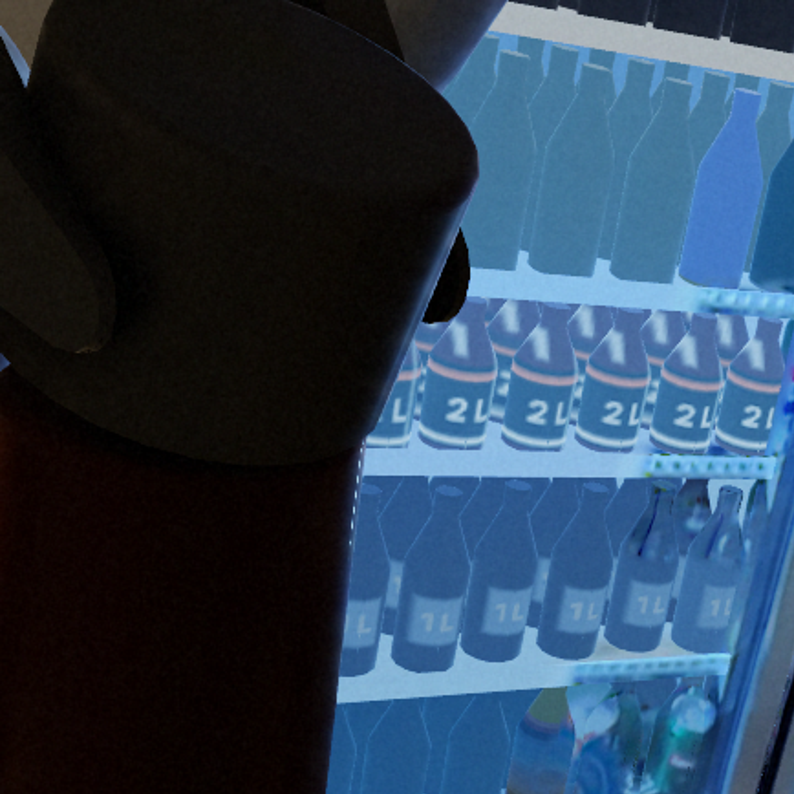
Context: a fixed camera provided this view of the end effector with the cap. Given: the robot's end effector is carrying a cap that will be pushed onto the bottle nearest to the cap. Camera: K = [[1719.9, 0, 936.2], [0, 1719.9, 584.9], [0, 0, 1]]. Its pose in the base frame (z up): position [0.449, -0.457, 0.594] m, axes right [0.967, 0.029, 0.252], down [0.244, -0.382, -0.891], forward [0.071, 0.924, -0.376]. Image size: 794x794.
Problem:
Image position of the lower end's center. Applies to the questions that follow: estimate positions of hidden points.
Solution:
(193, 339)
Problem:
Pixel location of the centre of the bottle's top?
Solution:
(188, 398)
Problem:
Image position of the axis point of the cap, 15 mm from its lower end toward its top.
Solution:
(246, 182)
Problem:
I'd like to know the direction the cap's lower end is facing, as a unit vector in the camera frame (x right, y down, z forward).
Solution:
[-0.48, 0.72, 0.50]
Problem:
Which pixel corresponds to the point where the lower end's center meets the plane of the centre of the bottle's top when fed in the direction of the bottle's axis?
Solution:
(188, 395)
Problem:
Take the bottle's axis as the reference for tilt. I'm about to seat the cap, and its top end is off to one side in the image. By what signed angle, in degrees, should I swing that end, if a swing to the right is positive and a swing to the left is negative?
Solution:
-10°
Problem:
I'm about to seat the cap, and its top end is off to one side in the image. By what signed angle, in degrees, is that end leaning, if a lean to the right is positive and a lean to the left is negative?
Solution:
10°
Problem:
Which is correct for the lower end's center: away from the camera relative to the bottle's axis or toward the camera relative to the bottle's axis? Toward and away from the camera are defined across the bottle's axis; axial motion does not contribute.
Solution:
Away
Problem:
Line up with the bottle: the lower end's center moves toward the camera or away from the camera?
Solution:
Toward
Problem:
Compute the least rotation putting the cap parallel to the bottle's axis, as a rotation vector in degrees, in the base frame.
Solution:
[-10, -15, 0]
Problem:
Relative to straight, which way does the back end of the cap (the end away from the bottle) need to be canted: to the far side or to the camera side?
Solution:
Far side
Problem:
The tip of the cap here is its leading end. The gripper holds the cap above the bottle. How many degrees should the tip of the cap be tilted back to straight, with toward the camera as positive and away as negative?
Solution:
+15°
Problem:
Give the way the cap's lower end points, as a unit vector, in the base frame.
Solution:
[-0.25, 0.17, -0.95]
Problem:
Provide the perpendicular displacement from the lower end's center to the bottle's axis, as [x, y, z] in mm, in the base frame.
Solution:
[0.3, -0.7, 0.0]
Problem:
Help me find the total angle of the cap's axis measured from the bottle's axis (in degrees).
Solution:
18
